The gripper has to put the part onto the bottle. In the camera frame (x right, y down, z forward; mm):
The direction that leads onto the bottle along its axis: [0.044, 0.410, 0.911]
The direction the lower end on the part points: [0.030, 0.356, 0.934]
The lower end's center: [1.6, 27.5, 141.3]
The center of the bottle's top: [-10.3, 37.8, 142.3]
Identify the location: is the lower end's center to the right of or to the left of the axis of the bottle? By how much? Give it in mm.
Right, 12 mm
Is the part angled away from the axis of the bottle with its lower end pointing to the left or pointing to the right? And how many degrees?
Left, 1°
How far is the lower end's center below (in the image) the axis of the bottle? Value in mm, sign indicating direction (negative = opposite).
-9
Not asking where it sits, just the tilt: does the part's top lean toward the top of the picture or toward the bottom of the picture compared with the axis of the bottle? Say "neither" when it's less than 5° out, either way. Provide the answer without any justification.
neither
